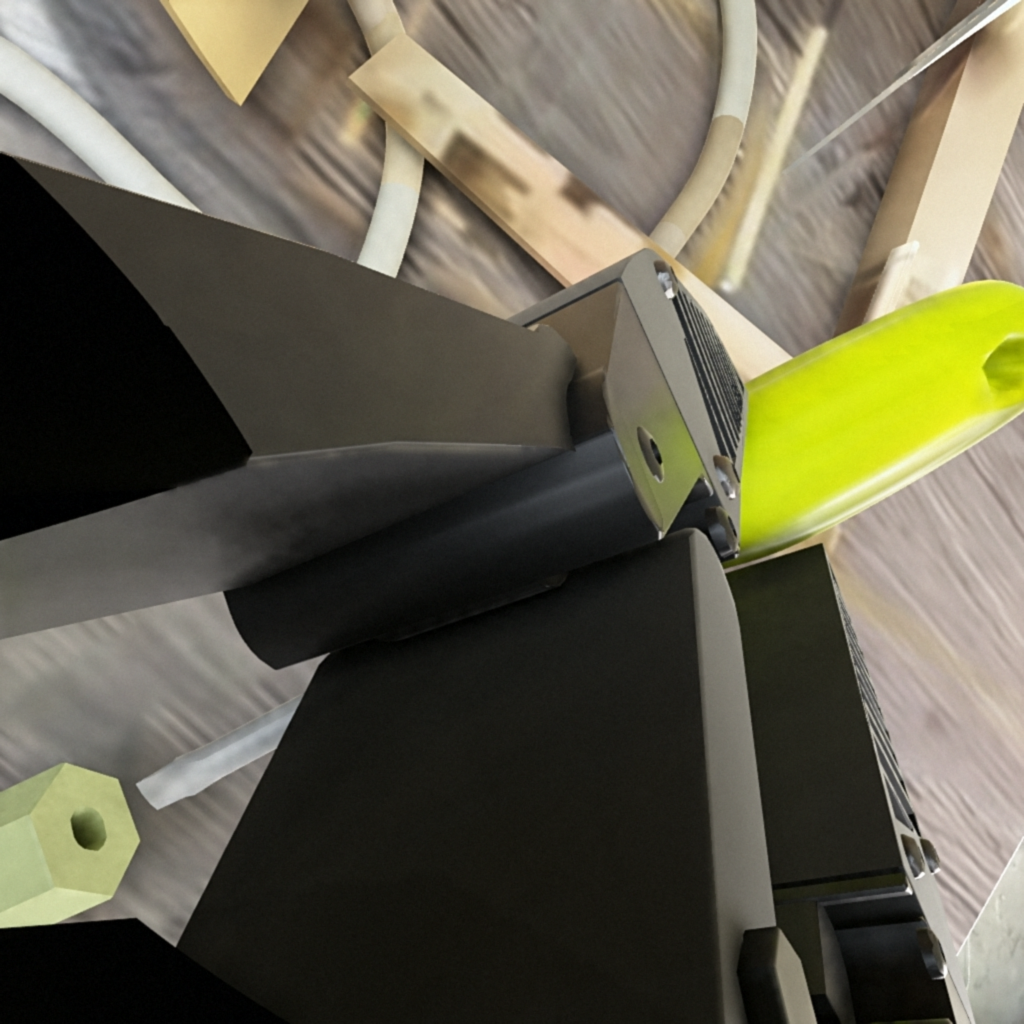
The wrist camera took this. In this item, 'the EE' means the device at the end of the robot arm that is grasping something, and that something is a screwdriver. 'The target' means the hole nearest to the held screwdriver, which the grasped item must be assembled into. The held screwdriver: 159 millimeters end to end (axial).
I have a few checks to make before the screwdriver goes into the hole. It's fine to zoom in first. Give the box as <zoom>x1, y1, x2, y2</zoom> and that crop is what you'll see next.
<zoom>20, 660, 310, 950</zoom>
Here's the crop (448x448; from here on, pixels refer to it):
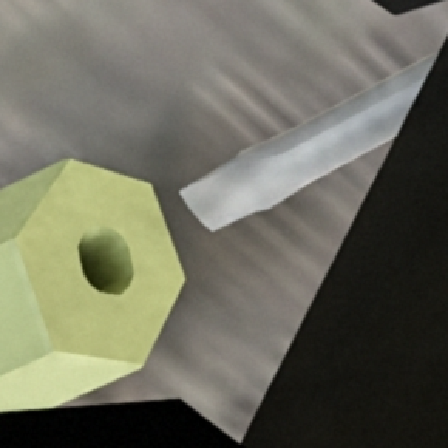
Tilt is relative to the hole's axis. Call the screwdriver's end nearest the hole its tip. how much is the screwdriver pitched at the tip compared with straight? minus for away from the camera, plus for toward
+7°
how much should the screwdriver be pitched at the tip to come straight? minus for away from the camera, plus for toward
-7°
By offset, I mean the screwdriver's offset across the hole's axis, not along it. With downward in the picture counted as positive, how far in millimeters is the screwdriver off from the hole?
-0.7 mm
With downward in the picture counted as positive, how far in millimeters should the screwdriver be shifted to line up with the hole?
+0.7 mm
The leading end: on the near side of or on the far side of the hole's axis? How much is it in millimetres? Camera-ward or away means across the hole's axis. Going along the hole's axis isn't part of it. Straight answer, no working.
3.4 mm to the far side
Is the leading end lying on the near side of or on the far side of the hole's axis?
Far side
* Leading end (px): [195, 211]
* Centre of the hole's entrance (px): [106, 260]
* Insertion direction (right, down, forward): [-0.89, 0.43, 0.12]
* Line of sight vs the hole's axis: 49°
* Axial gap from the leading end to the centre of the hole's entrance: 8.3 mm
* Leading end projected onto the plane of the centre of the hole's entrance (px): [128, 242]
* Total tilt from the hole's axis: 8°
